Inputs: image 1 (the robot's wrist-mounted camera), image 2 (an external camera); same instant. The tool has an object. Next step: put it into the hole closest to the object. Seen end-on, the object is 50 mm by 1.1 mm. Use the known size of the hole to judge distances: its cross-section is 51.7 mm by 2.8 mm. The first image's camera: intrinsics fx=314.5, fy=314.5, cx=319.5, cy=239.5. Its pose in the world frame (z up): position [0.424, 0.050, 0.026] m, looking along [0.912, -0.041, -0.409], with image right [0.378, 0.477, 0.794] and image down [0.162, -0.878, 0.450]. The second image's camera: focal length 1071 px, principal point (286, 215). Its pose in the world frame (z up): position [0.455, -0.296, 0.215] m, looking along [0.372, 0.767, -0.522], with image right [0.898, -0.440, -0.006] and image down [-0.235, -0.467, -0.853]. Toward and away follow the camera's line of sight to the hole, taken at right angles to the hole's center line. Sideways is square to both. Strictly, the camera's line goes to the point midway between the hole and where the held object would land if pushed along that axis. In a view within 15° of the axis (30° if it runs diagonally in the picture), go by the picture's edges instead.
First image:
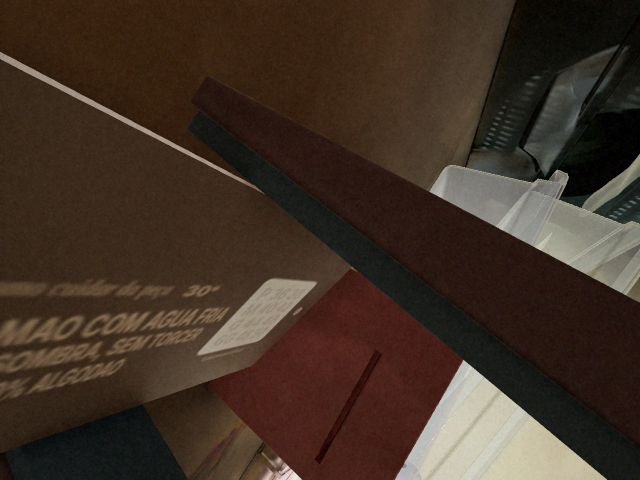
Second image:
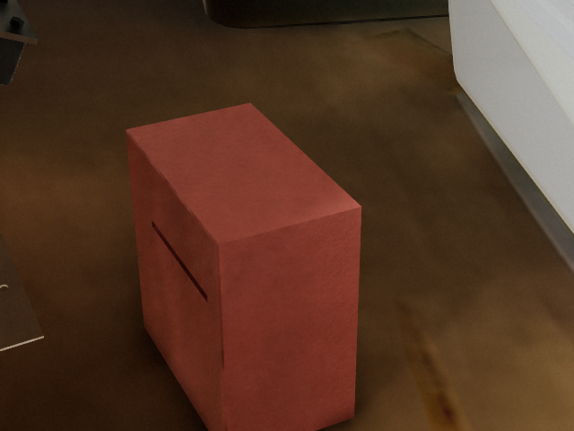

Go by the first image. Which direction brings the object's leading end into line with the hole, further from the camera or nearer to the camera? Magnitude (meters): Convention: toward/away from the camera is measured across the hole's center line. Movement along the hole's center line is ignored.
further, 0.0236 m
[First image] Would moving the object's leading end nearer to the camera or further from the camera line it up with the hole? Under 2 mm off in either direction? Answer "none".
further
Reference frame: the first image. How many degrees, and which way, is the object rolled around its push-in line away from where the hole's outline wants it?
17° clockwise.
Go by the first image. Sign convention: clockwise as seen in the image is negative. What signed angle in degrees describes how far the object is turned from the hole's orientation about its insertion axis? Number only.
-17
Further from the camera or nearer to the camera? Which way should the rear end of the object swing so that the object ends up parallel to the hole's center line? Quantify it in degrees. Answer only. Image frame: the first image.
nearer, 1°
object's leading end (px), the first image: (307, 308)
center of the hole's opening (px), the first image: (347, 407)
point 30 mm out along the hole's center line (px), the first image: (319, 438)
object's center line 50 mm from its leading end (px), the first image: (152, 323)
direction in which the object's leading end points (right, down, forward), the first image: [0.40, 0.15, 0.90]
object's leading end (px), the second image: (22, 283)
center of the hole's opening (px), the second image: (178, 259)
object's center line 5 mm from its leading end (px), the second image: (8, 287)
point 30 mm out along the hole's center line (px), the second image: (92, 282)
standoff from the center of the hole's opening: 0.0468 m
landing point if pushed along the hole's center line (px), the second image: (145, 251)
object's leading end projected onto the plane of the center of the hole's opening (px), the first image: (353, 304)
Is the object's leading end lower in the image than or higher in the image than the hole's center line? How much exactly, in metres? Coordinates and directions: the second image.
higher, 0.0057 m
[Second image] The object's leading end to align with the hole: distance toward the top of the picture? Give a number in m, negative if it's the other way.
-0.0057
